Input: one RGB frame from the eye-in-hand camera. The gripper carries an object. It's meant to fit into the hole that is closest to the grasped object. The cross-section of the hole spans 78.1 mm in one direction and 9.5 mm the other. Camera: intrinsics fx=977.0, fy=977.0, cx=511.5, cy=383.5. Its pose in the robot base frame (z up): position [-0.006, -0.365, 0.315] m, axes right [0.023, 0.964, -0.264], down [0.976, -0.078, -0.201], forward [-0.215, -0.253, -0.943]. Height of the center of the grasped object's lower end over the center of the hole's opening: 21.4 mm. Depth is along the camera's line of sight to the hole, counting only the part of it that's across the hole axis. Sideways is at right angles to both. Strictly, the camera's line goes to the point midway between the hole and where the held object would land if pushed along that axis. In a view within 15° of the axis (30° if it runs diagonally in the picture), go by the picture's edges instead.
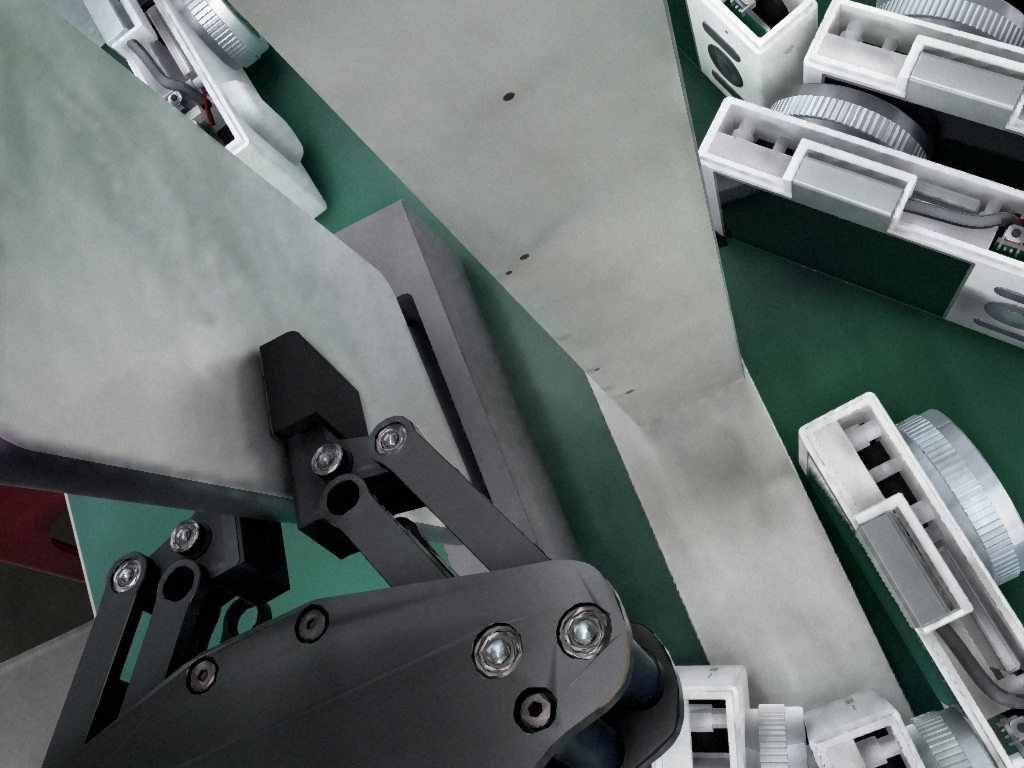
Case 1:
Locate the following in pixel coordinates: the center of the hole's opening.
(441, 415)
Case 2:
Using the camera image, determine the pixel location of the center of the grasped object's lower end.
(425, 407)
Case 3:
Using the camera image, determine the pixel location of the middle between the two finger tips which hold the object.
(267, 388)
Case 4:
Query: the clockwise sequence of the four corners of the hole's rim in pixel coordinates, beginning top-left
(382, 304), (410, 290), (505, 536), (474, 550)
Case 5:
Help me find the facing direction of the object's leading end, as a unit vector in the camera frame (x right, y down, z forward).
[0.25, 0.20, 0.95]
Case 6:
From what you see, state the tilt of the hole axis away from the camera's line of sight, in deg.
22°
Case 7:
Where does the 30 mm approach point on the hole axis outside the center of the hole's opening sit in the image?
(402, 395)
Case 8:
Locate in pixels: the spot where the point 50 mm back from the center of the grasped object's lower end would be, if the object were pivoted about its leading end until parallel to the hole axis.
(344, 365)
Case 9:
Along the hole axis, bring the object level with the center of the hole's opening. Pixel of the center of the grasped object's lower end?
(451, 420)
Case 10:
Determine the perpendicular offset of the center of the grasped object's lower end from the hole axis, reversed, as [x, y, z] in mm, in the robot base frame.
[-1.7, -3.0, 0.0]
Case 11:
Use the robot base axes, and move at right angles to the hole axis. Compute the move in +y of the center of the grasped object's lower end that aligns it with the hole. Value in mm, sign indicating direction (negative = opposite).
-3.0
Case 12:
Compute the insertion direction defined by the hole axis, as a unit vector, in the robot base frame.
[0.00, 0.00, -1.00]
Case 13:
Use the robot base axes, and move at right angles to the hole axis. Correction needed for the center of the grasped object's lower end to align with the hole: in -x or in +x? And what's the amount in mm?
-x, 1.7 mm
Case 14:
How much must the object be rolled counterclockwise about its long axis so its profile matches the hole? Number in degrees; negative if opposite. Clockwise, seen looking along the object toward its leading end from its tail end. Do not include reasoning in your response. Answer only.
-1
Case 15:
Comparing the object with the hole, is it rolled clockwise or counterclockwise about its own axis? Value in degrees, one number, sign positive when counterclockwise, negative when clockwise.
1
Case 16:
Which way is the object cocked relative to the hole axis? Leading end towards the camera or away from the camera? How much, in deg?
Away, 1°
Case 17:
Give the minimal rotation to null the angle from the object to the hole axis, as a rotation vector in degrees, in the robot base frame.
[1, 0, 0]
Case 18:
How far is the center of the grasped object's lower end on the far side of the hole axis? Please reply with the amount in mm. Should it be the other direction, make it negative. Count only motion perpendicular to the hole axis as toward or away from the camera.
-3.5
